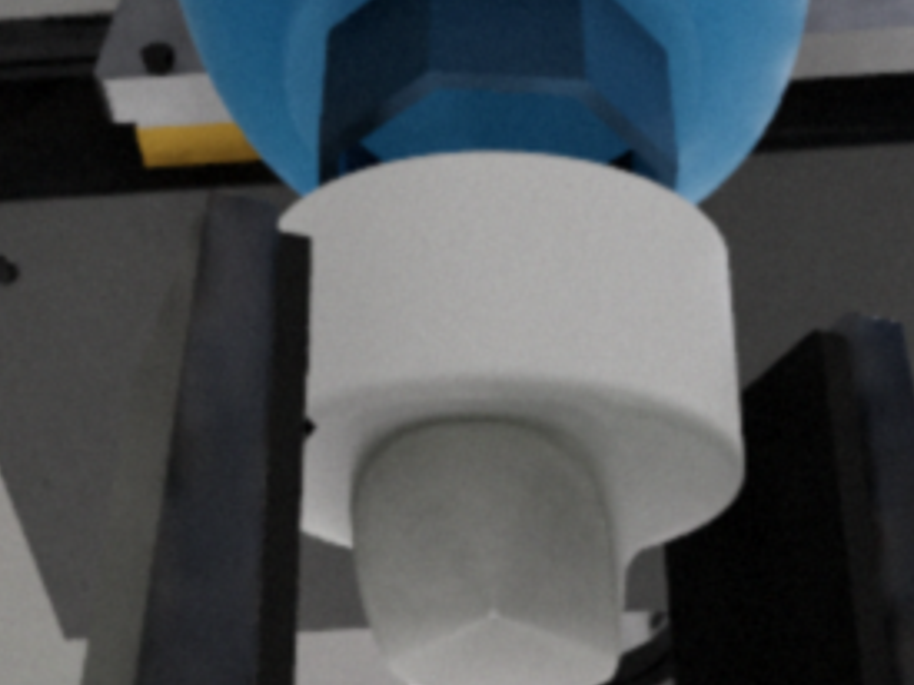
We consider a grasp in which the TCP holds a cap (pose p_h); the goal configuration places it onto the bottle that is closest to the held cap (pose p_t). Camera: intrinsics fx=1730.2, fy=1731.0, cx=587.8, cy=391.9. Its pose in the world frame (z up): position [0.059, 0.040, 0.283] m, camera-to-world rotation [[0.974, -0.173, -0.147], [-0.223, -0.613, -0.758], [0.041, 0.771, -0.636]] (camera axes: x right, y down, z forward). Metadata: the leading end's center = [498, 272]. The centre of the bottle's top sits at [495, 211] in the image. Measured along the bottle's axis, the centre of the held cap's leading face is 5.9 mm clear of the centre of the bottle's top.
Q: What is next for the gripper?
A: Swing the cap's rear end 16° nearer to the camera, pivoting on its leading end. Then slide it straight on.
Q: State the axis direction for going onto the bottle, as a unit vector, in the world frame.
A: [0.00, 0.00, -1.00]
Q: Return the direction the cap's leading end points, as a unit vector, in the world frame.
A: [0.09, 0.26, -0.96]
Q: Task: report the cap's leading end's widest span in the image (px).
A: 460
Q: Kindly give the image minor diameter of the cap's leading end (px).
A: 215
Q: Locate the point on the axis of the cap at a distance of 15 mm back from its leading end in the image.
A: [495, 476]
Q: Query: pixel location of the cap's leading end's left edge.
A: [267, 269]
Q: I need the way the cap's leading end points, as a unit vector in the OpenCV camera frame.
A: [-0.01, -0.92, 0.40]
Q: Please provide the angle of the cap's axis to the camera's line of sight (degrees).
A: 63
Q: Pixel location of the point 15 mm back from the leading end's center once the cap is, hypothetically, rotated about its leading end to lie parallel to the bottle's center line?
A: [500, 444]
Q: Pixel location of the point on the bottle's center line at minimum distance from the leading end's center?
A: [496, 271]
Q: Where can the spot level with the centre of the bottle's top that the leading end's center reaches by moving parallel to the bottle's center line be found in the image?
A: [497, 211]
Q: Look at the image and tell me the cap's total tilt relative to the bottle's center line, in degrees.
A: 16
